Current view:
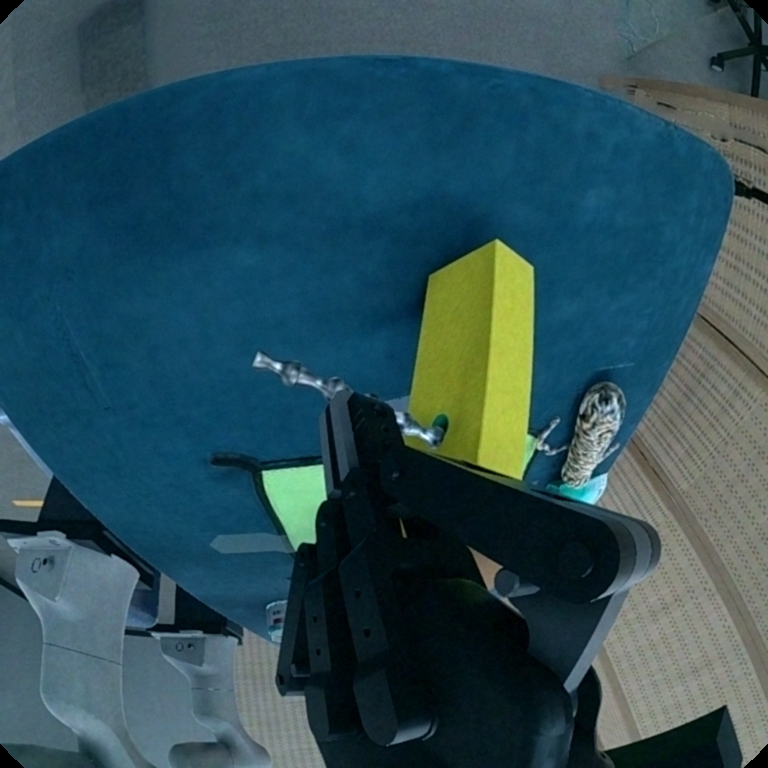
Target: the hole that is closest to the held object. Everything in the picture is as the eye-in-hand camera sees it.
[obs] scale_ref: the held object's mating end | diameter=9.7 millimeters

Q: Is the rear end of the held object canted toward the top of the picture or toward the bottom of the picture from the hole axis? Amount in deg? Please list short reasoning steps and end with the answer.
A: Leading end at (437, 438)
50 mm back along its center line: (336, 395)
If it were straight, that would be at (334, 410)
The difference has a component of 15.0 px toward the top of the picture
At about 2.69 px/mm, that's 15.0 / 2.69 = 5.6 mm
Its rear end leans asin(5.6 / 50) = 6° that way, so its leading end points toward the bottom of the picture
Final answer: up, 6 degrees
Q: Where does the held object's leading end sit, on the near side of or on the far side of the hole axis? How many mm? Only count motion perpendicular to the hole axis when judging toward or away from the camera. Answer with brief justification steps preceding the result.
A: Leading end at (437, 438), hole at (440, 426)
Gap along the axis ≈ 7.2 mm
Pushed straight in, it lands at (449, 441)
Its miss has a component of 13.3 px to the near side
Scale that way ≈ 1.4 px/mm
Offset = 13.3 / 1.4 = 9.5 mm
Final answer: near side, 9.5 mm
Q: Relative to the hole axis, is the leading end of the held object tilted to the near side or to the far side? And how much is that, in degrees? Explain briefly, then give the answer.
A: Leading end at (437, 438)
50 mm back along its center line: (336, 395)
If it were straight, that would be at (334, 410)
The difference has a component of 4.0 px to the far side
At about 1.02 px/mm, that's 4.0 / 1.02 = 3.9 mm
Its rear end leans asin(3.9 / 50) = 4° that way, so its leading end points to the near side
Final answer: near side, 4 degrees
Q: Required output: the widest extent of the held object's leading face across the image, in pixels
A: 22 px
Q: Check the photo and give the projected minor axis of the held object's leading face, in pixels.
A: 13 px
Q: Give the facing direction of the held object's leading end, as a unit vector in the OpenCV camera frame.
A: [0.83, 0.39, 0.40]
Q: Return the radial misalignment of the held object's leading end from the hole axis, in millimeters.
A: 11.1 mm
